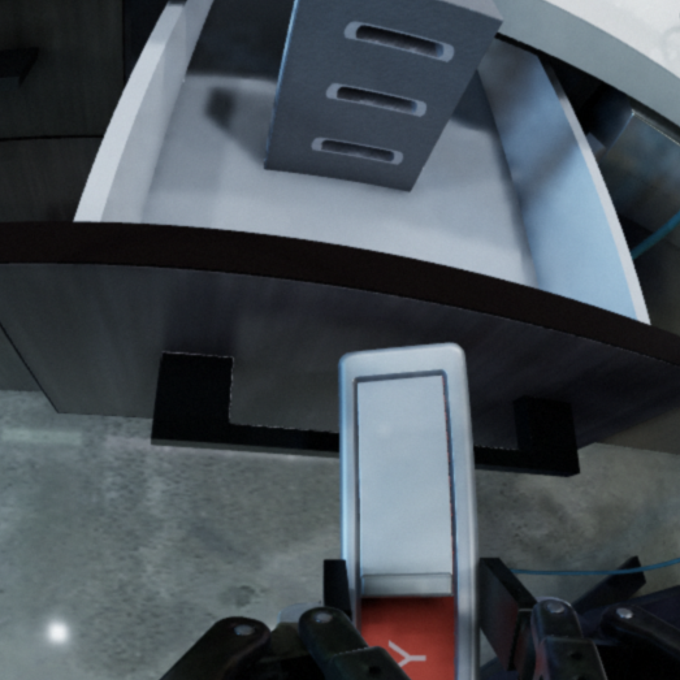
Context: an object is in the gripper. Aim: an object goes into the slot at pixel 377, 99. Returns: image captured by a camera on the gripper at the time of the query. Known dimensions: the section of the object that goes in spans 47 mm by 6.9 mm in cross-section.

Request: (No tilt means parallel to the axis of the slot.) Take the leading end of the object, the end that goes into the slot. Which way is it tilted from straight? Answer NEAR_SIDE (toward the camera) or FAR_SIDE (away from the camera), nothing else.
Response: NEAR_SIDE

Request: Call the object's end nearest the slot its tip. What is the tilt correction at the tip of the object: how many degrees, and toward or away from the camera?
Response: 2° away from the camera

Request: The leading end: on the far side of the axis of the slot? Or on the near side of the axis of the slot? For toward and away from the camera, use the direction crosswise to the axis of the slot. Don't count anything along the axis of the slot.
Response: Near side

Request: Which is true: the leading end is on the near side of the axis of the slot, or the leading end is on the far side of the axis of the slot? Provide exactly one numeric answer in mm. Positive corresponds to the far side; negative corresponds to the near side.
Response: -23.9

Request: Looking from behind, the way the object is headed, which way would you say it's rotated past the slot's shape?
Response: Counterclockwise.

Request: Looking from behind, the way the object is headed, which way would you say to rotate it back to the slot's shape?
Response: Clockwise.

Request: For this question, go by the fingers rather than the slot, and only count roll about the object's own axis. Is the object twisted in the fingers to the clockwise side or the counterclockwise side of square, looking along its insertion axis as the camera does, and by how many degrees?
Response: the counterclockwise side, 17 degrees

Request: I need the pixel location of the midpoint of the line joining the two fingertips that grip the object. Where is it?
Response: (408, 584)

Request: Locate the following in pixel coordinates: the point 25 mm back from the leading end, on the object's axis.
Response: (403, 411)

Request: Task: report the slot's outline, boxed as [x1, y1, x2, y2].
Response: [336, 86, 417, 112]

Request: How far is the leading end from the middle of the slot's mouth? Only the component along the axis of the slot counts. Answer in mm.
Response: 187.3 mm

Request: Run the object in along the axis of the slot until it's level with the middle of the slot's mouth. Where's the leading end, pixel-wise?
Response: (374, 68)
